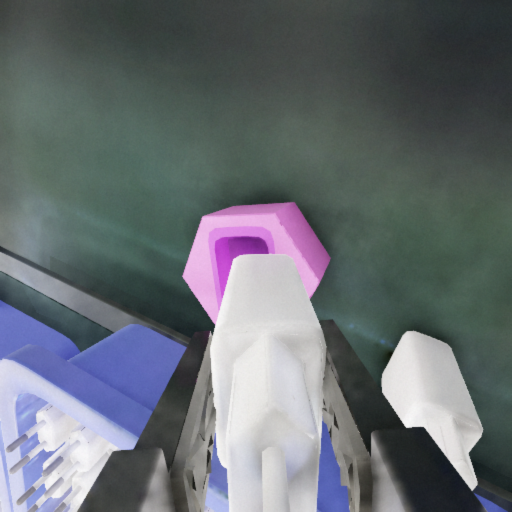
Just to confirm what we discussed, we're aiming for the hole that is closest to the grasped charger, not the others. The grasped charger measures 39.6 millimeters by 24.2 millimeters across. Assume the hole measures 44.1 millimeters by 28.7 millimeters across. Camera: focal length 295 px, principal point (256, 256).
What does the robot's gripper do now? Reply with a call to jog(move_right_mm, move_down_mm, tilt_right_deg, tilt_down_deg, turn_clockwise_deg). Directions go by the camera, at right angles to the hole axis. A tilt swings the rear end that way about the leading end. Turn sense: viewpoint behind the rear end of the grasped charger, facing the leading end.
jog(-19.5, 3.6, -21, 2, -5)
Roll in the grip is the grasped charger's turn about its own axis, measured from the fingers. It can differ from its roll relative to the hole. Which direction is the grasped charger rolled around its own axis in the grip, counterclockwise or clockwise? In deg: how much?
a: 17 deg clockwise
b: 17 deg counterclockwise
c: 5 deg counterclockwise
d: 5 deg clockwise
d
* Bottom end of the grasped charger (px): (263, 301)
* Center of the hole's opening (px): (244, 279)
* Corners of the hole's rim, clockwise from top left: (212, 236), (267, 235), (275, 321), (224, 316)
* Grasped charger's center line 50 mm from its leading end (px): (267, 392)
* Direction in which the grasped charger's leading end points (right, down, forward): [0.00, -0.28, 0.96]
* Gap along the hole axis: 26 mm
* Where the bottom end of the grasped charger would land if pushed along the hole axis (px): (281, 278)
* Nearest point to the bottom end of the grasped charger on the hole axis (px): (220, 301)
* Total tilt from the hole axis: 21 deg
